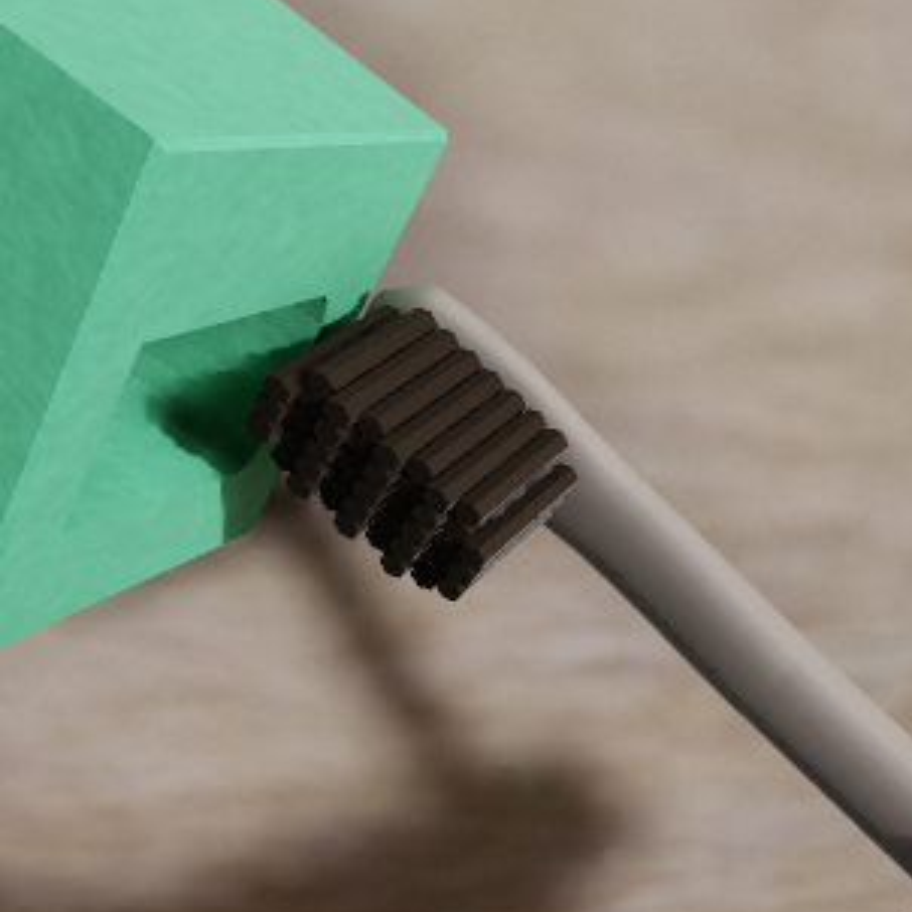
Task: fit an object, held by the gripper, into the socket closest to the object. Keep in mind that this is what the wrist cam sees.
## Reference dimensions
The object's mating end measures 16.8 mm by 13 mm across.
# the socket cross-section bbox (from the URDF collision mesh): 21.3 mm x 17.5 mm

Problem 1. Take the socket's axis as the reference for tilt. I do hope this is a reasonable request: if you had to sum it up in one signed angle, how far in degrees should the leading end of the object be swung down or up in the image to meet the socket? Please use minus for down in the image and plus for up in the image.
-5.1°
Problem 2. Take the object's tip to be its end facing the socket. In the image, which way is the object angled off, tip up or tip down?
Tip up
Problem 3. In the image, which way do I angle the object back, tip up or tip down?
Tip down
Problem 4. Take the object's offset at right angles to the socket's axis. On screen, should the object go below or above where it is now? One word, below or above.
below
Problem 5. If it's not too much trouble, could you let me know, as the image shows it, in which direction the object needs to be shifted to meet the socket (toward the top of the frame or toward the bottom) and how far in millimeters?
Toward the bottom of the frame, 9.0 mm
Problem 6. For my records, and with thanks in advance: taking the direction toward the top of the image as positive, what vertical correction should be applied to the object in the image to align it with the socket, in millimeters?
-9.0 mm
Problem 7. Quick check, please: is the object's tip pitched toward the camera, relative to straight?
Yes
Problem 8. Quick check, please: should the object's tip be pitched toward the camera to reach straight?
No
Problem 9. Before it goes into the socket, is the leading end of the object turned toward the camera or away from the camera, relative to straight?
toward
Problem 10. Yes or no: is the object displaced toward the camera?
No
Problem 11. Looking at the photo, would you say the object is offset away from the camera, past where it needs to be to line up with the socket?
Yes
